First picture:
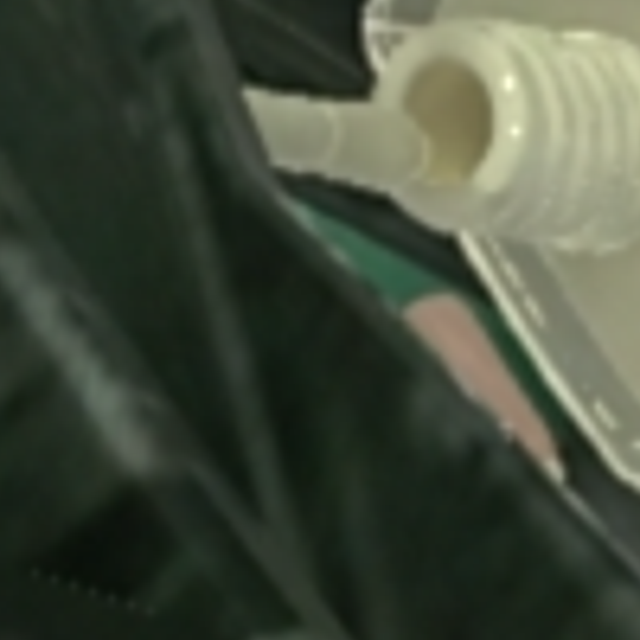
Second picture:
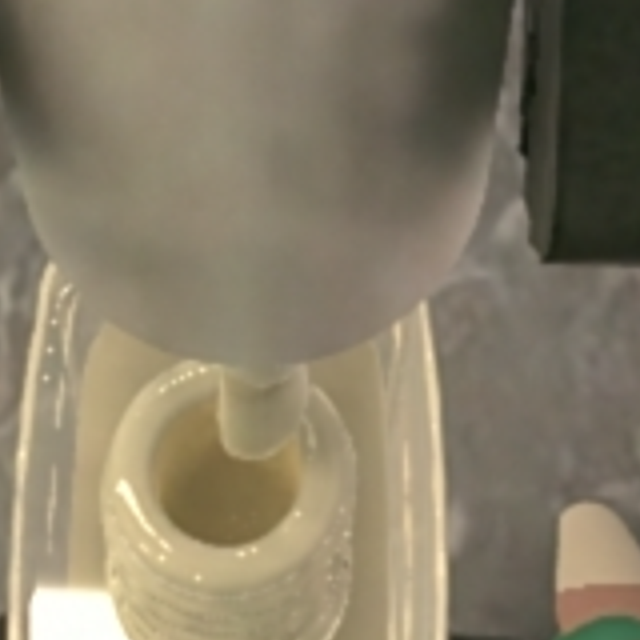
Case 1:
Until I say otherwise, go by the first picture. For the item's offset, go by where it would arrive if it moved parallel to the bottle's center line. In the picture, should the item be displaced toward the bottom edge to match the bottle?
No

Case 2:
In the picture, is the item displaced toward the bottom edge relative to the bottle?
Yes
